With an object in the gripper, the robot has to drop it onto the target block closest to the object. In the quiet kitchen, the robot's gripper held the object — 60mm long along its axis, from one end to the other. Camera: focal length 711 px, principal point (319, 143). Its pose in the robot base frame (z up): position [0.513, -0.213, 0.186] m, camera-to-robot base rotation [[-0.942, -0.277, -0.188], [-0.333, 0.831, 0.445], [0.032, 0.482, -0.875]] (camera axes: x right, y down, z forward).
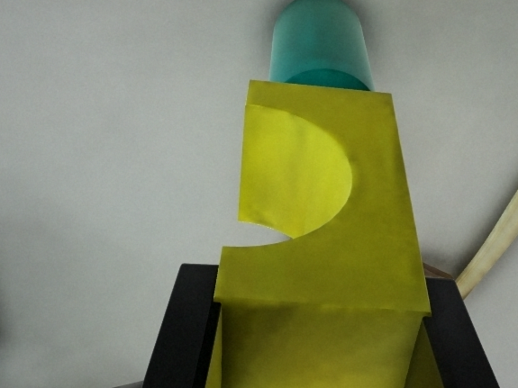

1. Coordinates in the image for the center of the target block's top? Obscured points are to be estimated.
(322, 123)
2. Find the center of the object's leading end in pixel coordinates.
(313, 144)
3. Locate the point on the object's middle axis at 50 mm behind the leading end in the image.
(312, 322)
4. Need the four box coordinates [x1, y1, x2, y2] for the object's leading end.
[241, 78, 392, 204]
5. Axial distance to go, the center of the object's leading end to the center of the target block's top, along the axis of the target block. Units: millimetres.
21.1 mm
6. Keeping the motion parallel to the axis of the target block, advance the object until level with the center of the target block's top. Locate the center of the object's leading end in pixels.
(311, 102)
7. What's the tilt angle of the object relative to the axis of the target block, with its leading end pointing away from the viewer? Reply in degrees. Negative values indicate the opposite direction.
-4
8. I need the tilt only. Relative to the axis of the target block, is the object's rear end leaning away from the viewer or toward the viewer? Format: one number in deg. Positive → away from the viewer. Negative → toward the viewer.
4
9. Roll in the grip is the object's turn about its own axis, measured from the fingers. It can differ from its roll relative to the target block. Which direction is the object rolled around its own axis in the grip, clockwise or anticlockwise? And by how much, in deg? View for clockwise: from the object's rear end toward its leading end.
Clockwise, 1°
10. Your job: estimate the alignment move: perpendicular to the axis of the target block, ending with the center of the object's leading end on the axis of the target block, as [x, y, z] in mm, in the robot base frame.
[-4.5, 4.4, 0.0]
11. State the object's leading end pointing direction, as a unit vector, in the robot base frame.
[0.00, -0.08, -1.00]
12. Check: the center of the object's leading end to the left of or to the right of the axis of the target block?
Left
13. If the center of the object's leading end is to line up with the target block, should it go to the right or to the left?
Right
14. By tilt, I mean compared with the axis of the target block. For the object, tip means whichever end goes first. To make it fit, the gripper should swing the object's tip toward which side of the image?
Left
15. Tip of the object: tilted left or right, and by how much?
Right by 2°
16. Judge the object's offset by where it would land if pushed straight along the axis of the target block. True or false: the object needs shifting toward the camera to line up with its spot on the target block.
False
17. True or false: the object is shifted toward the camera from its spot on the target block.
True
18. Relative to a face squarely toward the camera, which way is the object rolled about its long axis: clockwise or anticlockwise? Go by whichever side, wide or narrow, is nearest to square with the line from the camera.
Clockwise
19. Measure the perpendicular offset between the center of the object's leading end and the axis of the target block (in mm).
6.3 mm
